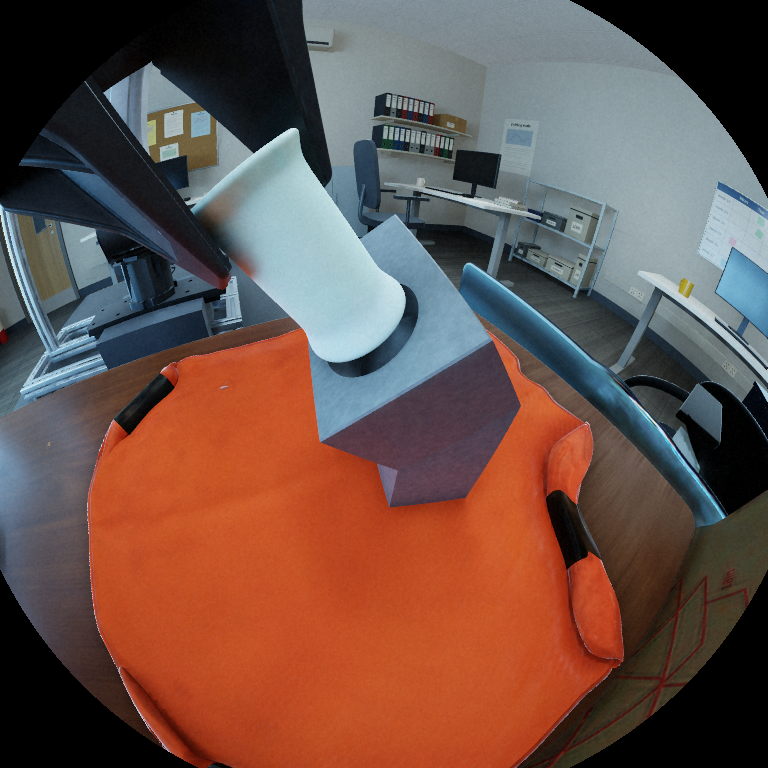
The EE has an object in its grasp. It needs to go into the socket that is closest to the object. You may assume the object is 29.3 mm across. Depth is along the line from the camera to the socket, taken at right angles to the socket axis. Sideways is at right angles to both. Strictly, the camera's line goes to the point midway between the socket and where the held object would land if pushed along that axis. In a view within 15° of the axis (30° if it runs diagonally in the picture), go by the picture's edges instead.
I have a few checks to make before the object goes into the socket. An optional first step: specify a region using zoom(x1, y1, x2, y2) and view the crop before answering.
zoom(130, 20, 540, 430)
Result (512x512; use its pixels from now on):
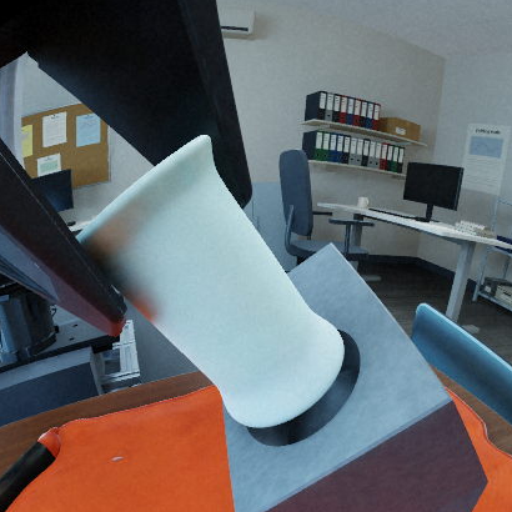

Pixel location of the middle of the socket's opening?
(297,382)

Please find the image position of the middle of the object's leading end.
(283,372)

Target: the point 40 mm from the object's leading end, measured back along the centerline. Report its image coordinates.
(161,227)

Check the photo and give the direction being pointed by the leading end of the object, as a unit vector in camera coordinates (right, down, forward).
[0.44, 0.46, 0.77]

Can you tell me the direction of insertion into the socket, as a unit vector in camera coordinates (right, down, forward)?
[0.54, 0.41, 0.74]

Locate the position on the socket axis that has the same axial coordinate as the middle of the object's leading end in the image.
(285,371)

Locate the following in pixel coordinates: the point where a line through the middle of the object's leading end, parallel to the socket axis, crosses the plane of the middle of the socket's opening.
(295,383)

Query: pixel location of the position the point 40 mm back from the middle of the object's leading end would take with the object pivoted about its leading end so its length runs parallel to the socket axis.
(141,245)

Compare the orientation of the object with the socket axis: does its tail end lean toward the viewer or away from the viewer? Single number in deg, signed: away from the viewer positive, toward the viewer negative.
-2

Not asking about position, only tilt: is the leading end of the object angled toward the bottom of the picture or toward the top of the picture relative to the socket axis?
down
